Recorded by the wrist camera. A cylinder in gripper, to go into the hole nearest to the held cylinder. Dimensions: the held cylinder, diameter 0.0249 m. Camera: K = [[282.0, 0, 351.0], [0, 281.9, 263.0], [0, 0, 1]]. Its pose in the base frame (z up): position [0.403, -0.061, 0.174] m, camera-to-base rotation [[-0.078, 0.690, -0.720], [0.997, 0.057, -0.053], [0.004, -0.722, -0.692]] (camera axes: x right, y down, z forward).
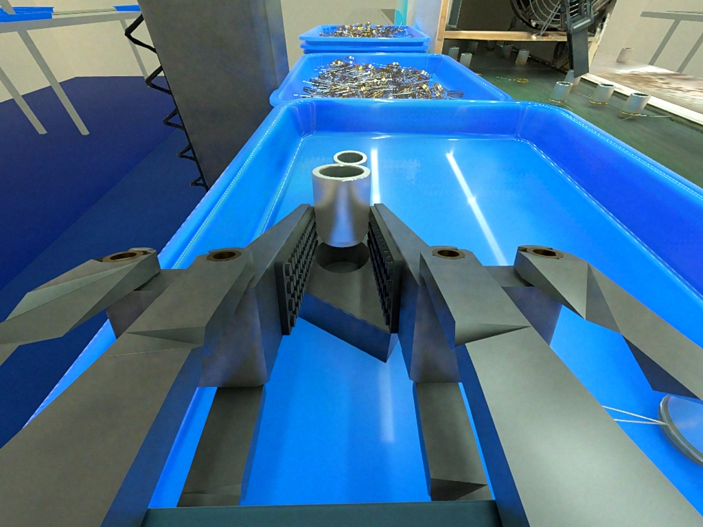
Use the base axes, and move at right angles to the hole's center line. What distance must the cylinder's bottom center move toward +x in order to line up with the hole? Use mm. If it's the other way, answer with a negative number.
+1
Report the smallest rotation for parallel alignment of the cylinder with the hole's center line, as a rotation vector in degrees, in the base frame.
[-1, 10, 0]
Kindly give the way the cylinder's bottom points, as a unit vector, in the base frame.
[0.18, 0.02, -0.98]
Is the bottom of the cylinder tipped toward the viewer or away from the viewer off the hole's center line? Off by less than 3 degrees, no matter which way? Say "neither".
toward
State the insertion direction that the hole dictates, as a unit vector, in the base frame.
[0.00, 0.00, -1.00]
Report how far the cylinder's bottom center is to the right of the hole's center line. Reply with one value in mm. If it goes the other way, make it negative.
0
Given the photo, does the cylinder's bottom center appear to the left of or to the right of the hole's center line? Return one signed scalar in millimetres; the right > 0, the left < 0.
0
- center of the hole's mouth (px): (342, 253)
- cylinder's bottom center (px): (342, 236)
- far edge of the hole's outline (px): (341, 236)
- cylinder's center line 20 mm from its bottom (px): (341, 196)
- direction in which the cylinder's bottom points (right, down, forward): [0.00, 0.83, 0.55]
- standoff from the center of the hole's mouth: 10 mm
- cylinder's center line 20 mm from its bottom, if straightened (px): (341, 199)
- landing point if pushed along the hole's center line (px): (342, 252)
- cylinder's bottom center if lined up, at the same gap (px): (341, 237)
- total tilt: 10 degrees
